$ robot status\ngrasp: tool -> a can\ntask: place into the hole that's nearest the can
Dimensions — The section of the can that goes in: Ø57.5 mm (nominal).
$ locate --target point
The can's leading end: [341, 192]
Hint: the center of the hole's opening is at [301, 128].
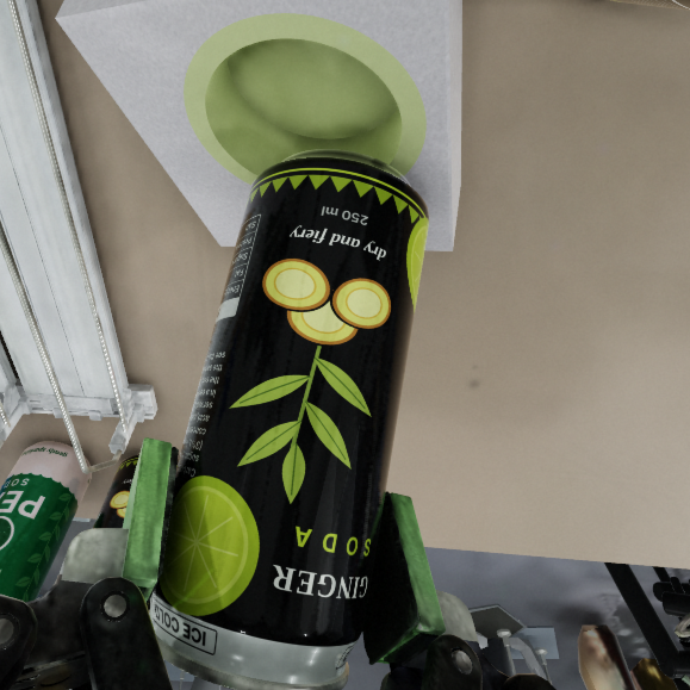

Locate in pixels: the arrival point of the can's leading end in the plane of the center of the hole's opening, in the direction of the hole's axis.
[345, 176]
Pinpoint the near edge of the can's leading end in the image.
[356, 149]
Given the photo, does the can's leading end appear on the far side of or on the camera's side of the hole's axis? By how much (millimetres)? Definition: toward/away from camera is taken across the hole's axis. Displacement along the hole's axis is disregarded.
17 mm to the far side
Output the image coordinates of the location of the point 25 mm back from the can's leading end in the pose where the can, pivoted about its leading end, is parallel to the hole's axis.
[327, 258]
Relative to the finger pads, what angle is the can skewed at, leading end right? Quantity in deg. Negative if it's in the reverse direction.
0.4
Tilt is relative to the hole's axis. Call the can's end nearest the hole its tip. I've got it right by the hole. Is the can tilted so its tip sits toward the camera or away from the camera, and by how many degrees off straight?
Tip toward the camera, 5.7°
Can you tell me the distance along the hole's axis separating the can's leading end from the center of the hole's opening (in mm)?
7
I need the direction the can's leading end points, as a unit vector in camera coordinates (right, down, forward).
[0.22, -0.94, 0.25]
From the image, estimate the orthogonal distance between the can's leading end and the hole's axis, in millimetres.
24
